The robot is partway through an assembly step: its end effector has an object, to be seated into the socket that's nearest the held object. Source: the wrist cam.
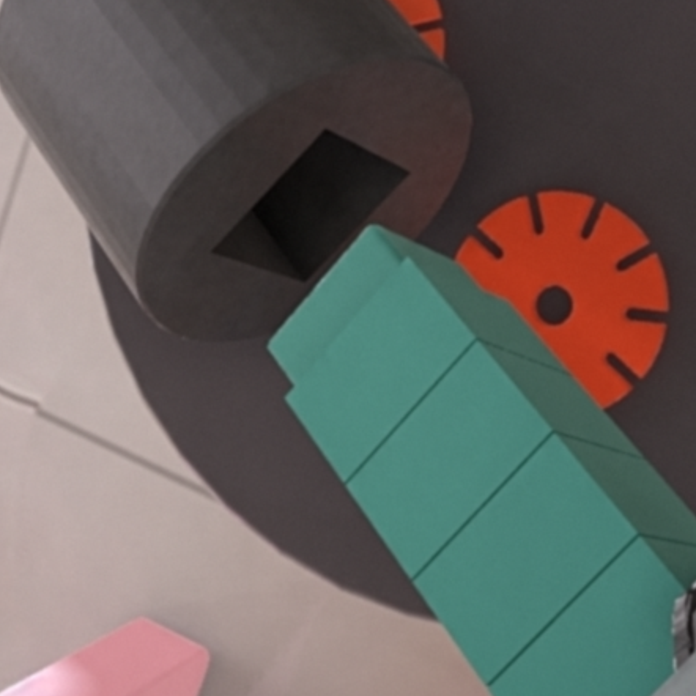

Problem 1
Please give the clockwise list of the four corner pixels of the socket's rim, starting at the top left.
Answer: (325, 127), (411, 172), (305, 282), (209, 252)

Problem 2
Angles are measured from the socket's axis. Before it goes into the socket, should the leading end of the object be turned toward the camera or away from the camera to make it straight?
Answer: toward

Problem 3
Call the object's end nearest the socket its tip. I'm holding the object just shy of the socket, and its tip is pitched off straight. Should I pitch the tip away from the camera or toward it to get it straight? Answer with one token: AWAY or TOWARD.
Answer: TOWARD

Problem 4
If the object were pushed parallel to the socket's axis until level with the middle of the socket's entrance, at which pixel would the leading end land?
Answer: (272, 179)

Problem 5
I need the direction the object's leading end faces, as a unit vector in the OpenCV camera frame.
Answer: [-0.54, -0.66, 0.52]

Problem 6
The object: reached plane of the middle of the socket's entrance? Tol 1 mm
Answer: No

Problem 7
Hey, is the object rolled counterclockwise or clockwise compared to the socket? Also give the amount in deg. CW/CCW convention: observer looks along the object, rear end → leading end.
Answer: Counterclockwise, 1.6°

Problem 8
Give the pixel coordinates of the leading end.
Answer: (366, 303)

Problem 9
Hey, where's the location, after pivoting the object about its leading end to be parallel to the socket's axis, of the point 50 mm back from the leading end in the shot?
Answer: (637, 660)

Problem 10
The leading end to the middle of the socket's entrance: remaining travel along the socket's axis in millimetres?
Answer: 21.0 mm

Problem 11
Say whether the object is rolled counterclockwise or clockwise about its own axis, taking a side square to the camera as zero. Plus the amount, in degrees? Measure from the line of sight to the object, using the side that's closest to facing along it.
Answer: Counterclockwise, 19.1°

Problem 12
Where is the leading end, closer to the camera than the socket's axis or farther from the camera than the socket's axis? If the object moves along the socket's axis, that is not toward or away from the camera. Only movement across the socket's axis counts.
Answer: Closer

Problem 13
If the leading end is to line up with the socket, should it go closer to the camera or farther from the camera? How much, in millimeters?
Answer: Farther, 11.5 mm

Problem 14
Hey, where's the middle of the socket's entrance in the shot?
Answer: (314, 210)

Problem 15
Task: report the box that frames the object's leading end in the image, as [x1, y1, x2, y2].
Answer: [263, 220, 462, 375]

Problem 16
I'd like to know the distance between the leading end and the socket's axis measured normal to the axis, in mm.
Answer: 11.6 mm
